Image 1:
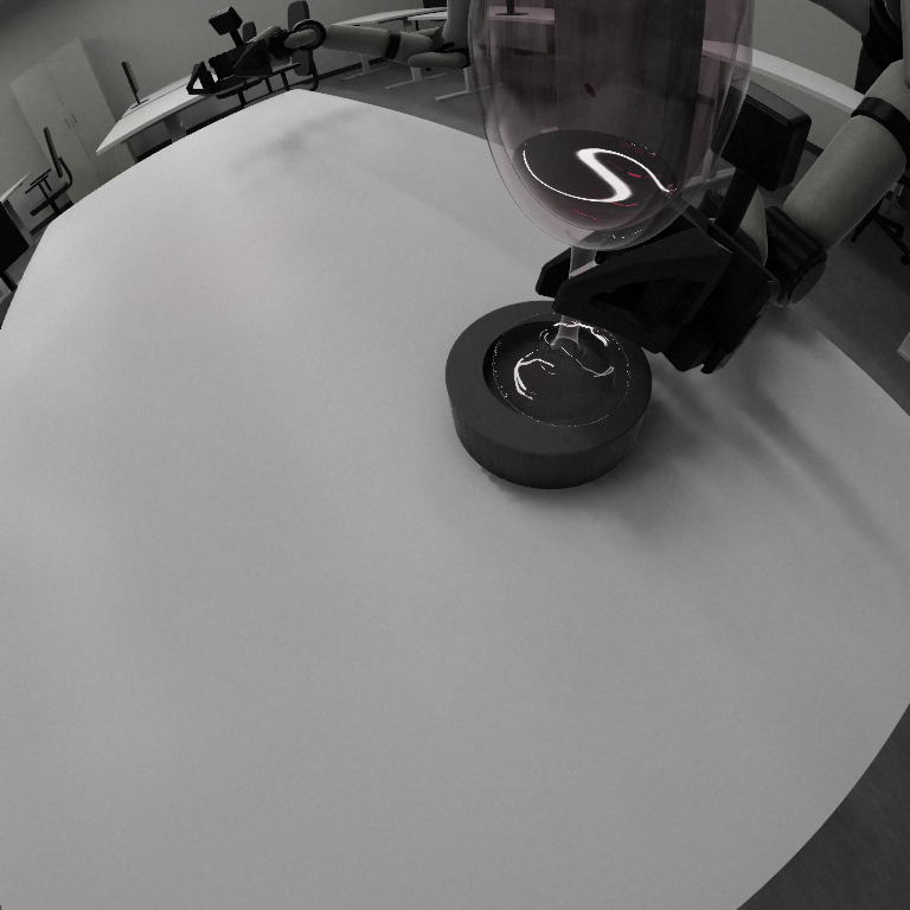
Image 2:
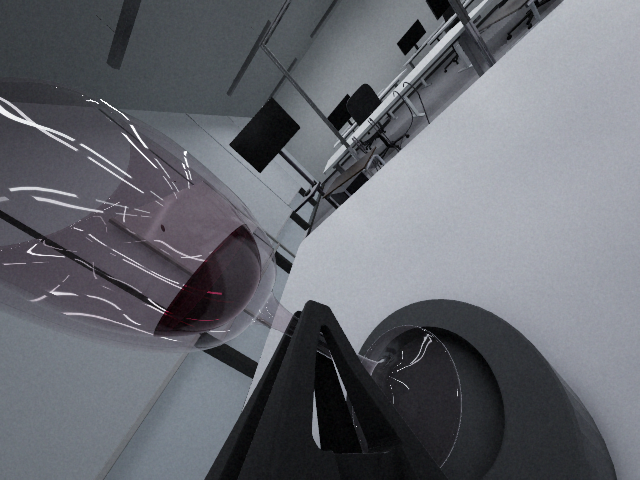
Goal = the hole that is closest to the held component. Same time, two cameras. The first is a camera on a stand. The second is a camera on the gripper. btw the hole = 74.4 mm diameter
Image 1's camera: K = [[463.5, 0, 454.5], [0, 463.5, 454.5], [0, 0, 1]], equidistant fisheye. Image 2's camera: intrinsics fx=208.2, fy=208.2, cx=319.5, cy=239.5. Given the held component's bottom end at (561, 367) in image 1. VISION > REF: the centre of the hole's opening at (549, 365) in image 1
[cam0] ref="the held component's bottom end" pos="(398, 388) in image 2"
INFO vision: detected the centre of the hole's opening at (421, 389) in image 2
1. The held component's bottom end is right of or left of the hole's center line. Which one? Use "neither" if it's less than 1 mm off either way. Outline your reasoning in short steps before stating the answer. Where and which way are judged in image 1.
Leading end at (561, 367), hole at (549, 365)
Gap along the axis ≈ 7.4 mm
Pushed straight in, it lands at (560, 376)
Its miss has a component of 12.1 px right
Scale that way ≈ 1.81 px/mm
Offset = 12.1 / 1.81 = 6.7 mm
So: Right
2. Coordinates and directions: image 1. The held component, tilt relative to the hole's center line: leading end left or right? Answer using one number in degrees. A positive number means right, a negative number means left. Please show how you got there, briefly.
Leading end at (561, 367)
50 mm back along its center line: (574, 302)
If it were straight, that would be at (567, 293)
The difference has a component of 6.9 px right
At about 2.22 px/mm, that's 6.9 / 2.22 = 3.1 mm
Its rear end leans asin(3.1 / 50) = 4° that way, so its leading end points left
So: -4
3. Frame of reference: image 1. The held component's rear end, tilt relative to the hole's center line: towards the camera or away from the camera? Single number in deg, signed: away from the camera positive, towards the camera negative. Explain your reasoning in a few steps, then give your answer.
Leading end at (561, 367)
50 mm back along its center line: (574, 302)
If it were straight, that would be at (567, 293)
The difference has a component of 7.7 px towards the camera
At about 1.37 px/mm, that's 7.7 / 1.37 = 5.6 mm
Its rear end leans asin(5.6 / 50) = 6° that way, so its leading end points away from the camera
So: -6
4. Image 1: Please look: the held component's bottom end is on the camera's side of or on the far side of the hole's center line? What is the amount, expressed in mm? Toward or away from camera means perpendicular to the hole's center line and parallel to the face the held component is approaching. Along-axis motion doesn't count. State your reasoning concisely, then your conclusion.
Image 1: leading end at (561, 367), hole at (549, 365)
Image 2: leading end at (398, 388), hole at (421, 389)
Let g be the gap along the axis, d the offset away from image 1's camera, and s the offset to the right in image 1
s ≈ 6.7 mm
In image 1 it looks -0.5 mm out along the axis: 0.68 g + 0.73 d - 0.01 s = -0.5
In image 2 it looks 9.7 mm out along the axis: 0.57 g - 0.82 d - 0.08 s = 9.7
Solving: g = 7.3 mm, d = -7.4 mm
So: Camera's side, 7.4 mm
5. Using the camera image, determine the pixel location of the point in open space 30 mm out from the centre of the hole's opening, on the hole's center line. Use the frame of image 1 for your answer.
(551, 325)
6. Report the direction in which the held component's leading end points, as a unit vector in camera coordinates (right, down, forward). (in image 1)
[0.07, 0.42, 0.90]
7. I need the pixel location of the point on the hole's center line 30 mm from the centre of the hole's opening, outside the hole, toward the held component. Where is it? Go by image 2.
(387, 364)
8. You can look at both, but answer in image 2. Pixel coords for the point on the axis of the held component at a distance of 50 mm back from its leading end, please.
(329, 347)
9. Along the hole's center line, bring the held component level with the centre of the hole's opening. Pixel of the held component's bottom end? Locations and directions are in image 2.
(406, 394)
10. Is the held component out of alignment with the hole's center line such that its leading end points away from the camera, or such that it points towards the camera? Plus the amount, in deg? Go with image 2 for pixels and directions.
Towards, 6 degrees
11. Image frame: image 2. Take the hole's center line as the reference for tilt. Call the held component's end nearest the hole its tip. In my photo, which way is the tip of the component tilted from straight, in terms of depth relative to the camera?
Toward the camera
